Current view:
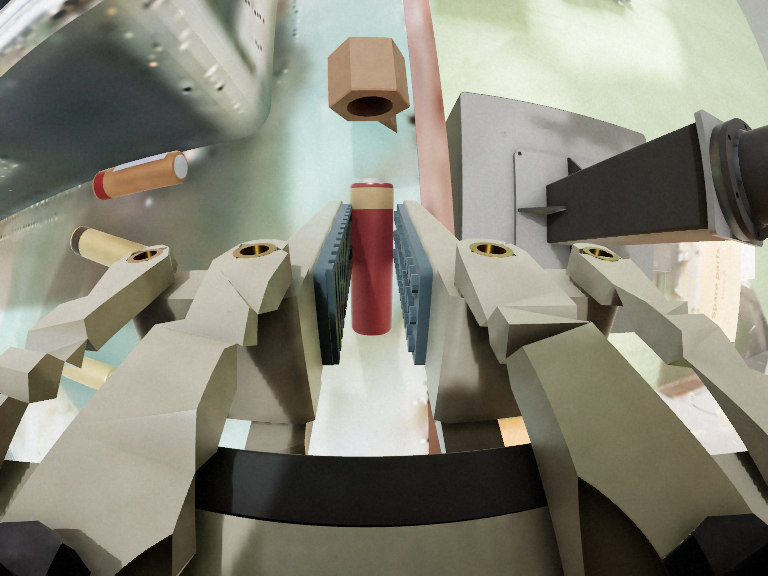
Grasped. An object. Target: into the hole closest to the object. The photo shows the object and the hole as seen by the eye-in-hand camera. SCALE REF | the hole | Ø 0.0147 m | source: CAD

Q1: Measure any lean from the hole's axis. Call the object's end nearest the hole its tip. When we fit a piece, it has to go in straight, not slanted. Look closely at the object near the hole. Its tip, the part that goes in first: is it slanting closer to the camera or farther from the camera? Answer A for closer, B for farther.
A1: A
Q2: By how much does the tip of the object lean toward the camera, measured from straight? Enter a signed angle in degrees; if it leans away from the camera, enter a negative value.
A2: 10°
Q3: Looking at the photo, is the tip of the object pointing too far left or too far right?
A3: It's pointing too far right.
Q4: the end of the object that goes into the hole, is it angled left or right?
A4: right
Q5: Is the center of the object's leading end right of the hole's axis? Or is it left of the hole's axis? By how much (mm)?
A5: Left, 1.0 mm
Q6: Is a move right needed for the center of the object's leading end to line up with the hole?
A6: Yes
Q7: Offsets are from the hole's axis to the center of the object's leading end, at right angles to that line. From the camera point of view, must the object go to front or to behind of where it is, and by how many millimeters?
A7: To front, 3.8 mm
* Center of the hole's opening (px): (369,107)
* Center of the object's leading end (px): (371,178)
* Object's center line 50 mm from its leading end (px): (371,329)
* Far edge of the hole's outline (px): (370,116)
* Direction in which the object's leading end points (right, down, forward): [0.00, -0.97, -0.24]
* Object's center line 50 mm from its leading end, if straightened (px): (382,336)
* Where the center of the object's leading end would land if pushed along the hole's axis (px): (367,112)
